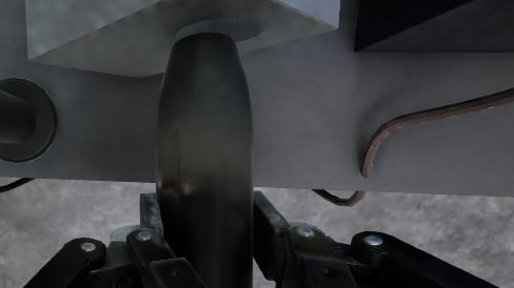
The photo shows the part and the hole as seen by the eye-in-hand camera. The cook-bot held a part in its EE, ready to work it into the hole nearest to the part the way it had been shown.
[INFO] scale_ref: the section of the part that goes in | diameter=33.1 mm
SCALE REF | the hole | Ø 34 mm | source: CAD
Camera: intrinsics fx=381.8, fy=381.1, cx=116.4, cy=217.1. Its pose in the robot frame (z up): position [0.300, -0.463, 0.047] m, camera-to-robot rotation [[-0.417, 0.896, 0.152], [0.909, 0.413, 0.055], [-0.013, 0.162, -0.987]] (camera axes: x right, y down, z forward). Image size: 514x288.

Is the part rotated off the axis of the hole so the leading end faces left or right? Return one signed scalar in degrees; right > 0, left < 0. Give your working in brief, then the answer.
Leading end at [202, 42]
50 mm back along its center line: [203, 168]
If it were straight, that would be at [200, 168]
The difference has a component of 2.9 px right
At about 2.46 px/mm, that's 2.9 / 2.46 = 1.2 mm
Its back end leans asin(1.2 / 50) = 1° that way, so its leading end points left
Answer: -1
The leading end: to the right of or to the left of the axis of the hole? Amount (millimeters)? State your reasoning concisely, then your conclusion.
Leading end at [202, 42], hole at [219, 32]
Gap along the axis ≈ 3.2 mm
Pushed straight in, it lands at [202, 34]
Its miss has a component of 16.7 px left
Scale that way ≈ 2.6 px/mm
Offset = 16.7 / 2.6 = 6.4 mm
Answer: Left, 6.4 mm
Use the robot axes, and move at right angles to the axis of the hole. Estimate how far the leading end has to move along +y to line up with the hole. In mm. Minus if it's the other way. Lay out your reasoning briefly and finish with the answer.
Move right ≈ 6.4 mm, along [-0.42, 0.88, 0.22]
Move to the far side ≈ -0.1 mm, along [-0.09, 0.20, -0.98]
y: 6.4 × 0.88 + -0.1 × 0.2 = 5.6 mm
Answer: 5.6
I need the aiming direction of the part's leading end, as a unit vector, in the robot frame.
[-0.90, -0.43, -0.09]
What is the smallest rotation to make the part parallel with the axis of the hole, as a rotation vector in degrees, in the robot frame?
[-2, 5, 0]
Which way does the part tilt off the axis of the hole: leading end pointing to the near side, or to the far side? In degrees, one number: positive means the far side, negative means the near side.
5
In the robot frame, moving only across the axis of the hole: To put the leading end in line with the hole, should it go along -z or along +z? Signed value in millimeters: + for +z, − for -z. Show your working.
Move right ≈ 6.4 mm, along [-0.42, 0.88, 0.22]
Move to the far side ≈ -0.1 mm, along [-0.09, 0.20, -0.98]
z: 6.4 × 0.22 + -0.1 × -0.98 = 1.5 mm
Answer: 1.5
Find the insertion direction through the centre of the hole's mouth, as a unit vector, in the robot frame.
[-0.90, -0.43, 0.00]
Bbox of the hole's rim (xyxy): [176, 17, 265, 45]
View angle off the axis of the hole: 74°
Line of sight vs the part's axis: 70°
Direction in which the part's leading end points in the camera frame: [-0.02, -1.00, -0.07]
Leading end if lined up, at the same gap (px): [219, 41]
